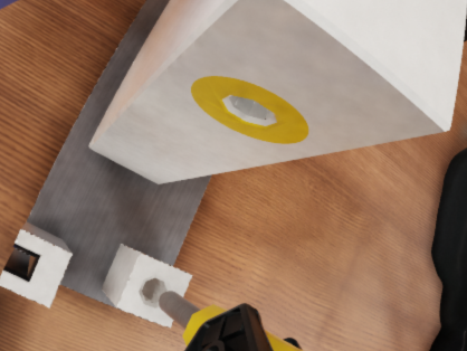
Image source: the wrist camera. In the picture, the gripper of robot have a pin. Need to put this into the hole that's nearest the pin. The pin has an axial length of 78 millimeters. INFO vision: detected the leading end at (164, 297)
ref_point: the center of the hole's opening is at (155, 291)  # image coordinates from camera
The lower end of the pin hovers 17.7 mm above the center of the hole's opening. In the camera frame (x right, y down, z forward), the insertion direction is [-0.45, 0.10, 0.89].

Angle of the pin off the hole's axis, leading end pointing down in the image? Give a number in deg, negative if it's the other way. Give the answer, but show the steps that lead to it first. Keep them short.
Leading end at (164, 297)
20 mm back along its center line: (187, 315)
If it were straight, that would be at (183, 310)
The difference has a component of 5.3 px down in the image
At about 3.06 px/mm, that's 5.3 / 3.06 = 1.7 mm
Its rear end leans asin(1.7 / 20) = 5° that way, so its leading end points up in the image
Answer: -5
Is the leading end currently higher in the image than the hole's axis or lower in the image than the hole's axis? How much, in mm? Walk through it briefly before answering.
Leading end at (164, 297), hole at (155, 291)
Gap along the axis ≈ 17.7 mm
Pushed straight in, it lands at (151, 288)
Its miss has a component of 2.7 px up in the image
Scale that way ≈ 2.46 px/mm
Offset = 2.7 / 2.46 = 1.1 mm
Answer: Higher, 1.1 mm
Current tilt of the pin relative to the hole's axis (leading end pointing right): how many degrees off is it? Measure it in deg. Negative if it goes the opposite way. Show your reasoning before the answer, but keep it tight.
Leading end at (164, 297)
20 mm back along its center line: (187, 315)
If it were straight, that would be at (183, 310)
The difference has a component of 3.9 px right
At about 3.03 px/mm, that's 3.9 / 3.03 = 1.3 mm
Its rear end leans asin(1.3 / 20) = 4° that way, so its leading end points left
Answer: -4
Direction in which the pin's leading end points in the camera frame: [-0.50, 0.01, 0.87]
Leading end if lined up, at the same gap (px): (169, 300)
